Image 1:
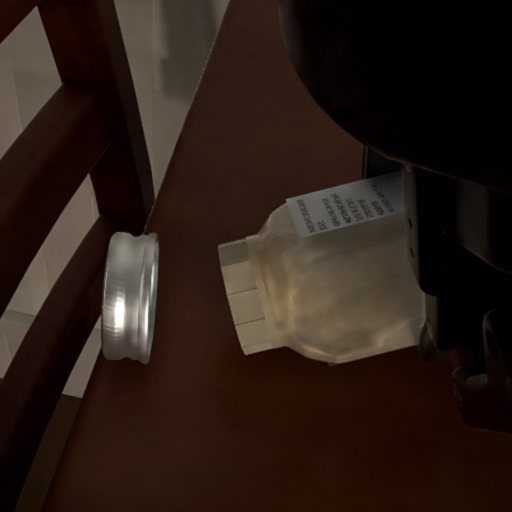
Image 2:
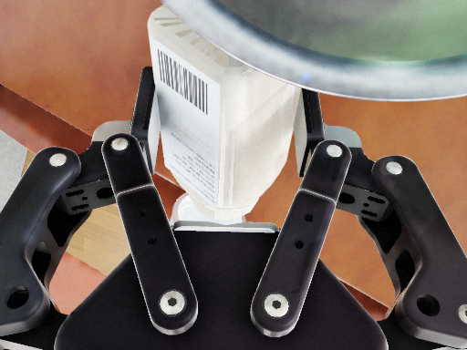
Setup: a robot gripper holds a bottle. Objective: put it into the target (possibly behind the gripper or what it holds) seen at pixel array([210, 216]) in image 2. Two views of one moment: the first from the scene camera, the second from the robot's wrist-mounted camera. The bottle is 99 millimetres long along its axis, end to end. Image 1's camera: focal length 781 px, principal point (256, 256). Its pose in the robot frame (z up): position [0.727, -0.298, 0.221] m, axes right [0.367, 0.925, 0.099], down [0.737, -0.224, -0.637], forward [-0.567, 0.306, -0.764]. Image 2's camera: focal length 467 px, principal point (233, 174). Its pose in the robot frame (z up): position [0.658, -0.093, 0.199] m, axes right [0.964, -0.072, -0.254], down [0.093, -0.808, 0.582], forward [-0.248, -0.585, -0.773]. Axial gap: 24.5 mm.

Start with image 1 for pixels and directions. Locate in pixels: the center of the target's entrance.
(152, 298)

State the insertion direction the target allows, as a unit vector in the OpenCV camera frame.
[-1.00, -0.07, -0.07]

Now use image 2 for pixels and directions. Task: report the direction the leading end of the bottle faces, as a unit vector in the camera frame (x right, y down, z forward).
[-0.04, 0.60, 0.80]

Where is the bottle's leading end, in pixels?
(224, 190)

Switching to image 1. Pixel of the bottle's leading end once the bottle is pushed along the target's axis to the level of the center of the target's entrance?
(152, 294)

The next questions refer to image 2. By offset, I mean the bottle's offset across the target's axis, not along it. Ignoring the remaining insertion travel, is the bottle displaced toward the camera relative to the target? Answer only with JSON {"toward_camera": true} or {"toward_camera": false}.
{"toward_camera": true}

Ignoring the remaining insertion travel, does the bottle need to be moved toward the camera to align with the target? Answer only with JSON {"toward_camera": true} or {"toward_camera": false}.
{"toward_camera": false}

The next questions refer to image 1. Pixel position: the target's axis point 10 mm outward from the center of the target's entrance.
(184, 300)

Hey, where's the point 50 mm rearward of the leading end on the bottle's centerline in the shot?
(388, 260)

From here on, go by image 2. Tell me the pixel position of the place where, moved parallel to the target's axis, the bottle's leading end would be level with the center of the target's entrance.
(211, 222)

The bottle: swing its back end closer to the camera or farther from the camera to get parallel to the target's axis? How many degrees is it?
Farther, 15 degrees

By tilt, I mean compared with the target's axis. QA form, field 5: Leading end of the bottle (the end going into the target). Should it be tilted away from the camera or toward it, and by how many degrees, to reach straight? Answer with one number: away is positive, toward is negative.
-15°

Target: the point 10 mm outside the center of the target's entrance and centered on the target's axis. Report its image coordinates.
(215, 203)

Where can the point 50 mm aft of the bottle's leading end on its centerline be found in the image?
(227, 120)

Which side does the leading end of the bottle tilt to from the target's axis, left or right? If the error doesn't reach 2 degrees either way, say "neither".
Right

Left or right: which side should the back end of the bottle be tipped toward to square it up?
Right

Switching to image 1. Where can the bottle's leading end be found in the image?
(231, 299)

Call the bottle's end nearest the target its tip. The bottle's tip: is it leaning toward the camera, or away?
away

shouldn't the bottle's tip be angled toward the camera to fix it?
yes
